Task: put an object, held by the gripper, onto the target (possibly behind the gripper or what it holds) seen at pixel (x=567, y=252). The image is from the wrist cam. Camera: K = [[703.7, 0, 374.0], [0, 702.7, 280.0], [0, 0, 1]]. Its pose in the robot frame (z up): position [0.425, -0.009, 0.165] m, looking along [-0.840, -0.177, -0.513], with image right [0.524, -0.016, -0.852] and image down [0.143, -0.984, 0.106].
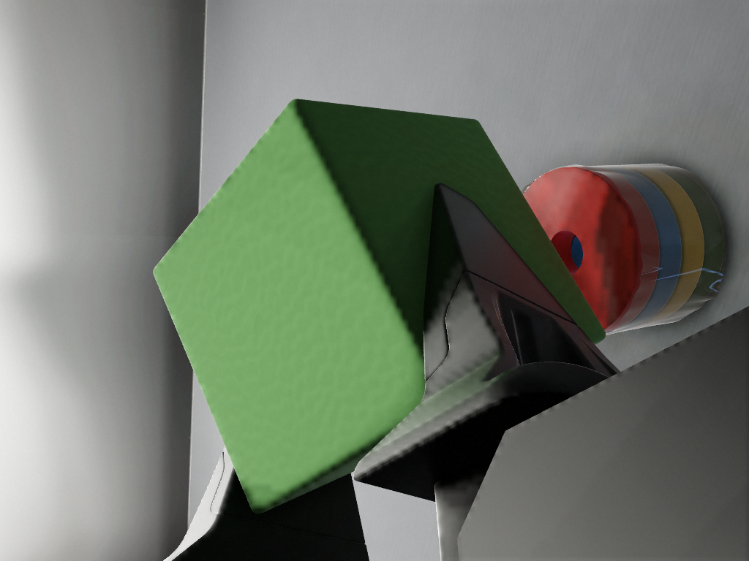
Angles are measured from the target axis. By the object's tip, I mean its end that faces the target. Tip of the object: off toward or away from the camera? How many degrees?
Away, 17.2°
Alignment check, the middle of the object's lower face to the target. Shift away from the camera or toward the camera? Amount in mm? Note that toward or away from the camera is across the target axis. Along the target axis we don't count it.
21 mm toward
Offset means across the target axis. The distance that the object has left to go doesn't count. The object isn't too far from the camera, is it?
Yes, it is.
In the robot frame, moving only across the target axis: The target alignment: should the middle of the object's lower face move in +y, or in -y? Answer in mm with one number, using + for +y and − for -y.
9
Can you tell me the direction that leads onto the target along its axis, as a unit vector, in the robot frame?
[0.00, 0.00, -1.00]
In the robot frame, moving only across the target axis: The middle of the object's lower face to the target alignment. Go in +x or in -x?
+x
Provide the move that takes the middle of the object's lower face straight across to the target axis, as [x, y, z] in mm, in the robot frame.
[19.4, 9.4, 0.0]
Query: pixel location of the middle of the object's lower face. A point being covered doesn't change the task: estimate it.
(451, 287)
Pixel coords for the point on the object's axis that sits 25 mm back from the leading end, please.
(389, 299)
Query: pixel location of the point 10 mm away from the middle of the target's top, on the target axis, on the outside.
(537, 255)
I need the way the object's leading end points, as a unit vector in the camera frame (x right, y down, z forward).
[0.66, -0.11, 0.74]
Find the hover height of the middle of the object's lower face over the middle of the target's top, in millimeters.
21
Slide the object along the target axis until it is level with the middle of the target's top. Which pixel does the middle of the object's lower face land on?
(512, 278)
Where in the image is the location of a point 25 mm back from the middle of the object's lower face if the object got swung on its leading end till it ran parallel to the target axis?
(368, 298)
